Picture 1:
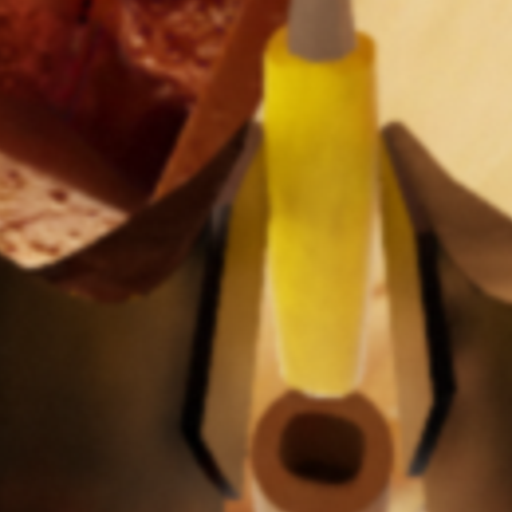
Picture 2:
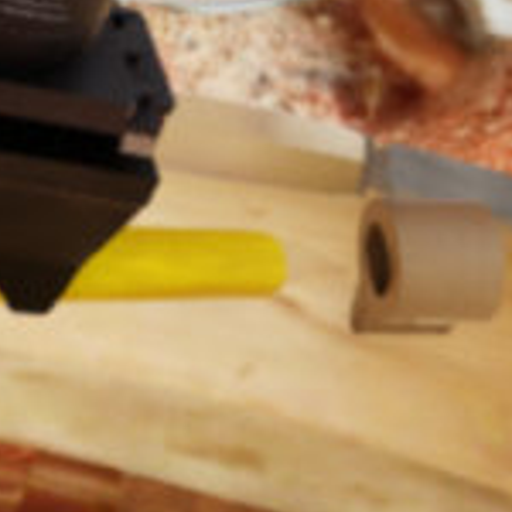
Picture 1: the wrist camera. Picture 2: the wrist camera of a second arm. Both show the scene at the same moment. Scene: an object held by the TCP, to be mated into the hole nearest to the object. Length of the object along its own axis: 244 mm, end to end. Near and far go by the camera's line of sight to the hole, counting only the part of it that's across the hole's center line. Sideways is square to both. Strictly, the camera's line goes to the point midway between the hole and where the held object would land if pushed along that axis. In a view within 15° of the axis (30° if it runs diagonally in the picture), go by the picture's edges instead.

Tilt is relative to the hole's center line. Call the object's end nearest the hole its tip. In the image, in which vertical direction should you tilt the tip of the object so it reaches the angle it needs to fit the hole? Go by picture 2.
Up
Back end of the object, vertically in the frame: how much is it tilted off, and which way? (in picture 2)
2.9°, up
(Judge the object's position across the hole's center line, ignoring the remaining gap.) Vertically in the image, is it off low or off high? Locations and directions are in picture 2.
Low
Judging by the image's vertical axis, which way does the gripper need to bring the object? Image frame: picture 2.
Up
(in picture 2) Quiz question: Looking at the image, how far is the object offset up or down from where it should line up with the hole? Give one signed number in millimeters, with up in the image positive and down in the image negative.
-1.8 mm
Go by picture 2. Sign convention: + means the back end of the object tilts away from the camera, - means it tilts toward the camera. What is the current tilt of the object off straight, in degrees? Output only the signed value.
-3.2
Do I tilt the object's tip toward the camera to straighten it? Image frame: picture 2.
Yes.
